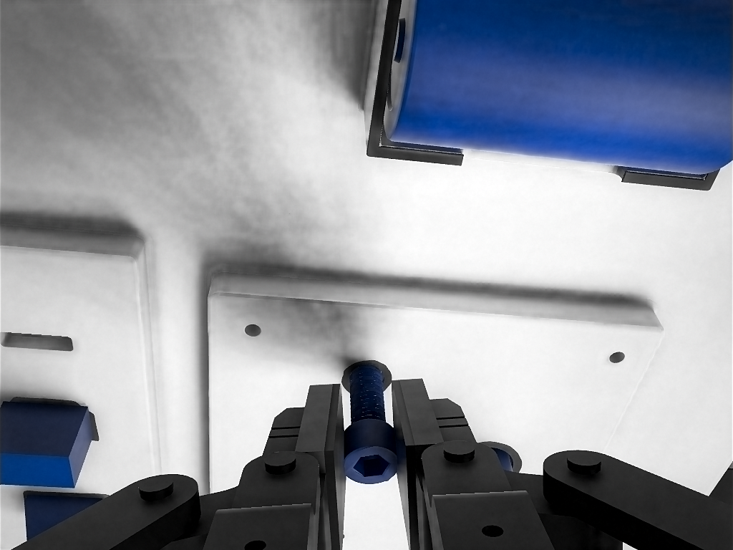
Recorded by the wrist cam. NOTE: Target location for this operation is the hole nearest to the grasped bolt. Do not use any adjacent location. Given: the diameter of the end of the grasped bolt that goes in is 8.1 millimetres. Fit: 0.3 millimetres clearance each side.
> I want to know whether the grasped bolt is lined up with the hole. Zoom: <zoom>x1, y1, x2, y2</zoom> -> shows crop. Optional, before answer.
<zoom>300, 320, 440, 460</zoom>
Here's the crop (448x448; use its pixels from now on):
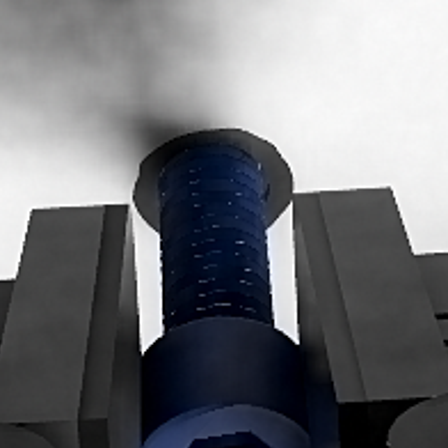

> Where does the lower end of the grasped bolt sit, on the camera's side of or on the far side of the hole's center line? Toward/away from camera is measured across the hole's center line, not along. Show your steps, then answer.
Leading end at (209, 178), hole at (214, 189)
Gap along the axis ≈ 0.5 mm
Pushed straight in, it lands at (209, 174)
Its miss has a component of 14.9 px towards the camera
Scale that way ≈ 9.08 px/mm
Offset = 14.9 / 9.08 = 1.6 mm
Final answer: camera's side

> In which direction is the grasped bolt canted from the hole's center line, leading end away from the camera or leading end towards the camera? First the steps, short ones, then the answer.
If it were straight, the grasped bolt would be seen about 45° from end-on
It's seen about 43° from end-on
Its tail end leans 45 - 43 = 2° towards the camera, so its leading end points away from the camera
Final answer: away

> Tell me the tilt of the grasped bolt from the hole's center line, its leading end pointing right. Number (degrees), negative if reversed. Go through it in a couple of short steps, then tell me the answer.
Leading end at (209, 178)
20 mm back along its center line: (221, 373)
If it were straight, that would be at (218, 381)
The difference has a component of 3.1 px right
At about 14.1 px/mm, that's 3.1 / 14.1 = 0.2 mm
Its tail end leans asin(0.2 / 20) = 1° that way, so its leading end points left
Final answer: -1
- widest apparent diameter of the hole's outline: 112 px
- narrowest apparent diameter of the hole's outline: 79 px
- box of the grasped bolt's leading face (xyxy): [157, 139, 262, 216]
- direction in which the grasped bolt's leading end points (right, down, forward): [-0.04, -0.57, 0.82]
